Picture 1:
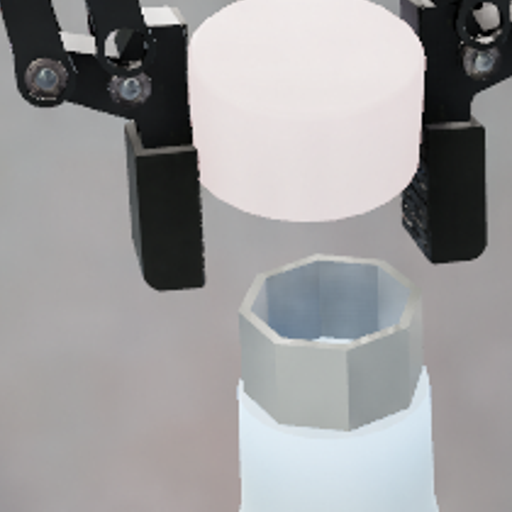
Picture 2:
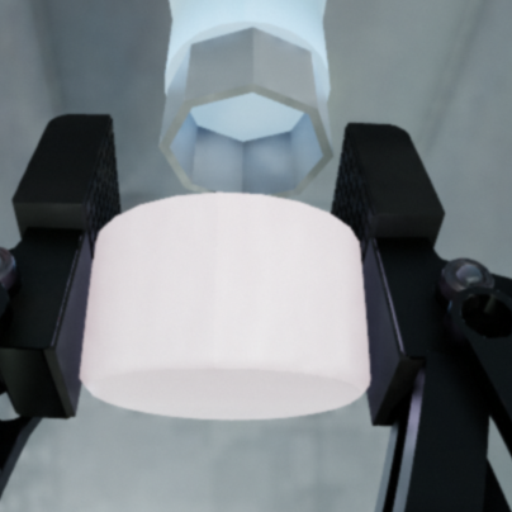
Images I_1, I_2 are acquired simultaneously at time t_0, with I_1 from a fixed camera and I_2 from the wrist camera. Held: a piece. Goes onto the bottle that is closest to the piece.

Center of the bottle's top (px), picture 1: (331, 300)
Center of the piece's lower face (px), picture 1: (304, 150)
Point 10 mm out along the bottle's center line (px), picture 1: (328, 235)
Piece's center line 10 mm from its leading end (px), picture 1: (306, 87)
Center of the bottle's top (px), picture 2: (247, 151)
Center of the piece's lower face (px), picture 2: (227, 259)
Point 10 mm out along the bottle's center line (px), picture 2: (246, 206)
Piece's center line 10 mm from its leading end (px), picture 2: (225, 345)
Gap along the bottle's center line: 20.8 mm
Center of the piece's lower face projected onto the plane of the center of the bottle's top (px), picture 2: (232, 130)
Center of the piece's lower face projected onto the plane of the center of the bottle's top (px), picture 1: (310, 287)
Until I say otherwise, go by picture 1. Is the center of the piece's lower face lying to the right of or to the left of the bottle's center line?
Left
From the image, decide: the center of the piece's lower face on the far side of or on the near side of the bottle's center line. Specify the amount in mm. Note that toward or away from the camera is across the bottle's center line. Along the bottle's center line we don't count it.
3.4 mm to the far side
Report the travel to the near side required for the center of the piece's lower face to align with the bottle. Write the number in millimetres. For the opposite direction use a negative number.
3.4
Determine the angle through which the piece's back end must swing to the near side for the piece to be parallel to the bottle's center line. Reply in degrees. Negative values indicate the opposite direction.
-9
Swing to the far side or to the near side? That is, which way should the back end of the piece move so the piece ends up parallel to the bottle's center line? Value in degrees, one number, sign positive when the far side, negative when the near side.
9
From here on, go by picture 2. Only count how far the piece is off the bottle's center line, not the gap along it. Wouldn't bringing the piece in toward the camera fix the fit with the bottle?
No
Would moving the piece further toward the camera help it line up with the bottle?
No
